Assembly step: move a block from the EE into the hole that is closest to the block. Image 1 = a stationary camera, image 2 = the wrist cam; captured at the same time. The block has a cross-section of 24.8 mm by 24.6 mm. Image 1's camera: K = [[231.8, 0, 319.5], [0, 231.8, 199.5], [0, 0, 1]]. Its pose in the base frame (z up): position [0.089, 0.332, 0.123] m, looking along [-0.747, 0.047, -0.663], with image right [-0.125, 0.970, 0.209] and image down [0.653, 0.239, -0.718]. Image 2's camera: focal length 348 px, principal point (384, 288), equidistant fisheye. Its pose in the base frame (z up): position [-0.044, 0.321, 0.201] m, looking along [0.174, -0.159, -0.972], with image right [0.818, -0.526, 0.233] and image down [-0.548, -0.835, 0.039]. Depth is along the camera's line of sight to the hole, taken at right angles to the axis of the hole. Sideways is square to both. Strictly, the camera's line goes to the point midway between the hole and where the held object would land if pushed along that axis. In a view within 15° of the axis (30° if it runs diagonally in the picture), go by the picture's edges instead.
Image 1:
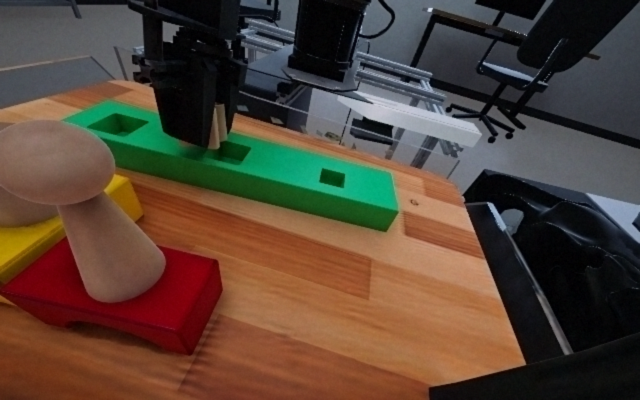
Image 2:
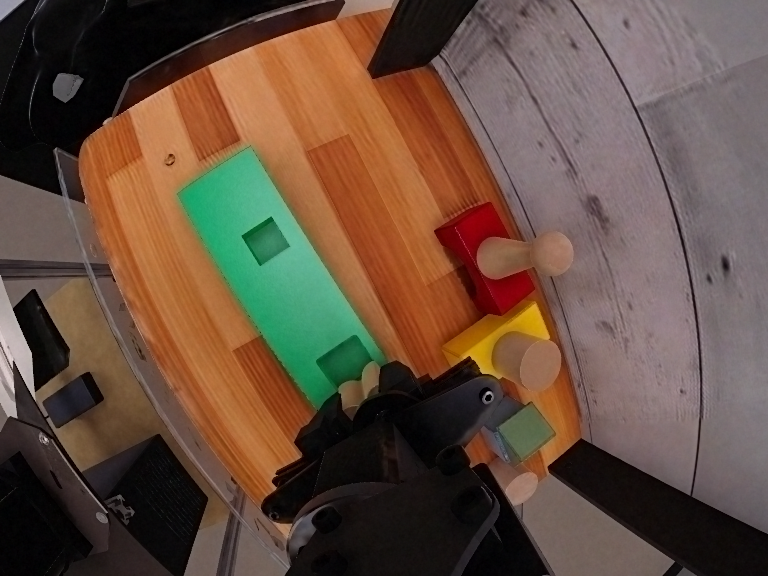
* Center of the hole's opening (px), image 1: (228, 151)
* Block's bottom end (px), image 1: (204, 142)
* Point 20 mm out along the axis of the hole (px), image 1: (226, 125)
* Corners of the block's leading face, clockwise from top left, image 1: (177, 146), (193, 134), (228, 138), (217, 150)
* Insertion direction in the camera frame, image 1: [-0.21, 0.72, 0.66]
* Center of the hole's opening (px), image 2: (348, 366)
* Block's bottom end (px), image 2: (370, 389)
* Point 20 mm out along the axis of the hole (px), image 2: (354, 377)
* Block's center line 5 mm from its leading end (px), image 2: (371, 393)
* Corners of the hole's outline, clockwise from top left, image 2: (314, 360), (355, 333), (382, 372), (342, 399)
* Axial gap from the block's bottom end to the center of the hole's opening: 4.9 mm
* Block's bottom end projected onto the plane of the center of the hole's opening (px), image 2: (368, 386)
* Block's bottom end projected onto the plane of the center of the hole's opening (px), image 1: (205, 148)
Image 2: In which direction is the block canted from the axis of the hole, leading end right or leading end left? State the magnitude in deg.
Right, 10°
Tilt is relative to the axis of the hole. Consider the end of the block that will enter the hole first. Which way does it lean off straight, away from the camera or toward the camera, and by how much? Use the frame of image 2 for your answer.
Toward the camera, 7°
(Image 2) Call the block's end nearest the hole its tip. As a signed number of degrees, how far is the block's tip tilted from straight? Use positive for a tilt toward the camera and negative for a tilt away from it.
+7°
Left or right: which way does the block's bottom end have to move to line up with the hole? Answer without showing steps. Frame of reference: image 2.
Left
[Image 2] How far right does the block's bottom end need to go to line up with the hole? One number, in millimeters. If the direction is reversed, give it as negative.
-3.9
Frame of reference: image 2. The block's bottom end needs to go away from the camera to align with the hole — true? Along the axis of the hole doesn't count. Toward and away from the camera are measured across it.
No
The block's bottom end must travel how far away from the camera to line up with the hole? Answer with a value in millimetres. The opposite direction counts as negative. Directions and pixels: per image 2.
-14.9
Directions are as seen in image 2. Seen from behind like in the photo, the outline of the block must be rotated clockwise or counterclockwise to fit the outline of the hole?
clockwise
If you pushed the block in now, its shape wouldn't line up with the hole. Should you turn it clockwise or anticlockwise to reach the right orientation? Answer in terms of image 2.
Turn it clockwise.
